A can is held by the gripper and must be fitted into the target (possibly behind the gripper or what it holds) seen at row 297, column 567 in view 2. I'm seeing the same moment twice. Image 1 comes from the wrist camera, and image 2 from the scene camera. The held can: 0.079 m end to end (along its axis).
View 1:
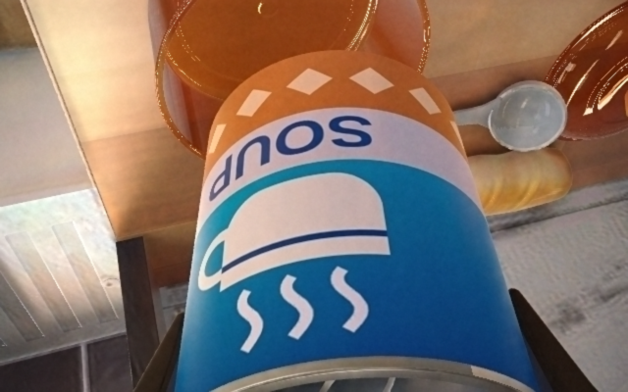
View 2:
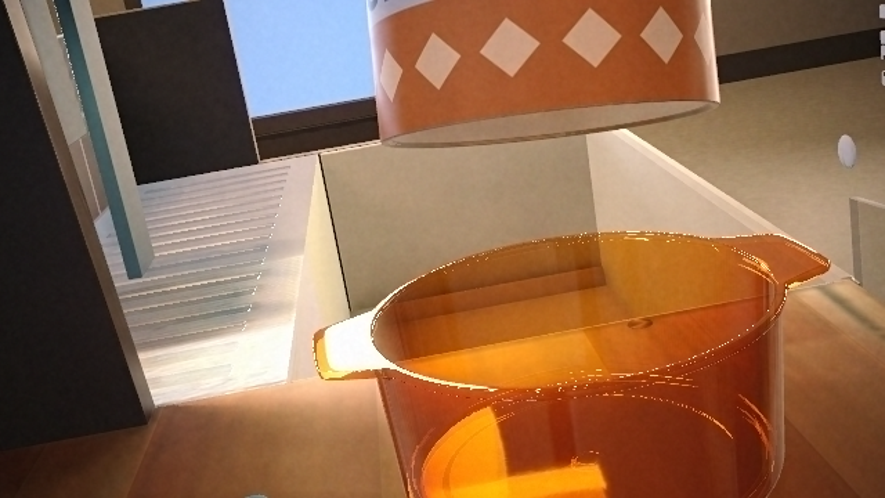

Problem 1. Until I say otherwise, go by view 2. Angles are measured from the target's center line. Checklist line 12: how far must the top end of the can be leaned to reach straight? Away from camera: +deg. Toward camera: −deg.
-16°
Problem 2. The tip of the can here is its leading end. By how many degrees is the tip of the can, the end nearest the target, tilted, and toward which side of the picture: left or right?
2° to the left
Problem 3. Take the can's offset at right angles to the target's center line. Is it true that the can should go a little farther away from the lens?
No
